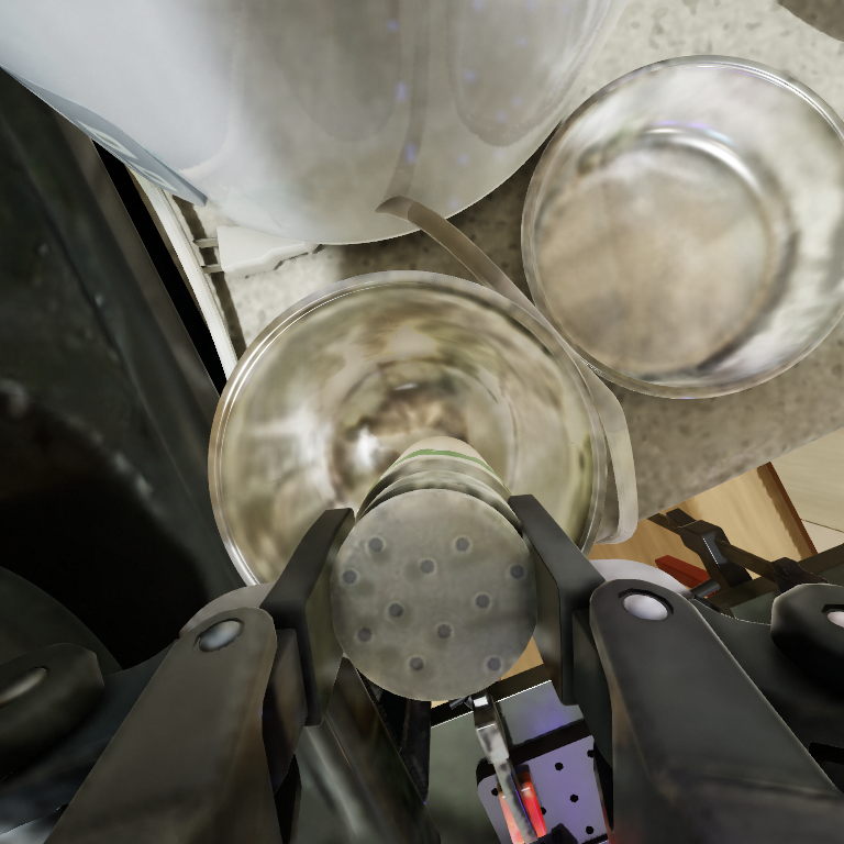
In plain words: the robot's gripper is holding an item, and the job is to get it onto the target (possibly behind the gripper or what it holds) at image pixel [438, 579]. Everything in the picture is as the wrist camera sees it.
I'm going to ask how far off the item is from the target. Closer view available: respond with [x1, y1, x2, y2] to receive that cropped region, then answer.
[200, 350, 630, 780]
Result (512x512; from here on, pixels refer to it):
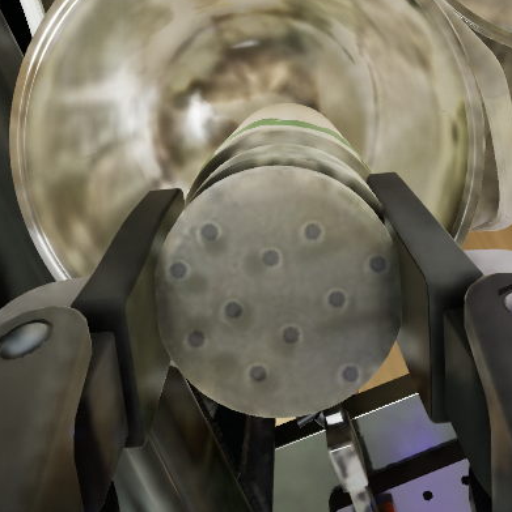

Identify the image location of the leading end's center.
(278, 281)

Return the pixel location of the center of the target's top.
(283, 273)

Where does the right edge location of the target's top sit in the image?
(405, 281)

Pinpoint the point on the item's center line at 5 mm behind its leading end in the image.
(279, 297)

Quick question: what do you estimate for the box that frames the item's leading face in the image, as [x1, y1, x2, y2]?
[160, 164, 395, 395]

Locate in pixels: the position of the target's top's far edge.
(279, 390)

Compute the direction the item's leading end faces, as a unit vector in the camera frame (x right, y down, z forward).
[0.00, -0.03, 1.00]

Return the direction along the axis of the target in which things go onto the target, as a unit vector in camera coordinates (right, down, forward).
[0.06, -0.03, 1.00]

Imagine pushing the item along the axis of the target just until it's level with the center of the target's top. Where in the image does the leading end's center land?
(278, 273)

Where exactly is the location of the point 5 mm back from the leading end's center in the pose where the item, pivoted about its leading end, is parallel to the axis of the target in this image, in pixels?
(277, 297)

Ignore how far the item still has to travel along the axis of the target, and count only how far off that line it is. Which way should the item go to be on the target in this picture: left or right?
right

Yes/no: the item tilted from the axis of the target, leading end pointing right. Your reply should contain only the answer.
No

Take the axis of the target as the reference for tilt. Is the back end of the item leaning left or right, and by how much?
Right, 3°

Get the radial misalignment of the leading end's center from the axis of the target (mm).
0.9 mm

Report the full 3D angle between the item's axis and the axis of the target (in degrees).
3°
